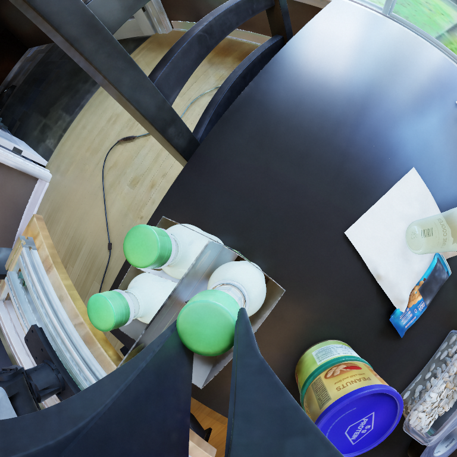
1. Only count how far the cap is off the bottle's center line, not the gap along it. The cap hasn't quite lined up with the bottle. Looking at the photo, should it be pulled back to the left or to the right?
It should be pulled back to the right.

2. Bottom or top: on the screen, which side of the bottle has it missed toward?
bottom

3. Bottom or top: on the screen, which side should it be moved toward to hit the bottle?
top

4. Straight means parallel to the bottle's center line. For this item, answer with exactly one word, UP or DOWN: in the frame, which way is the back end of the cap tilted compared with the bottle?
DOWN
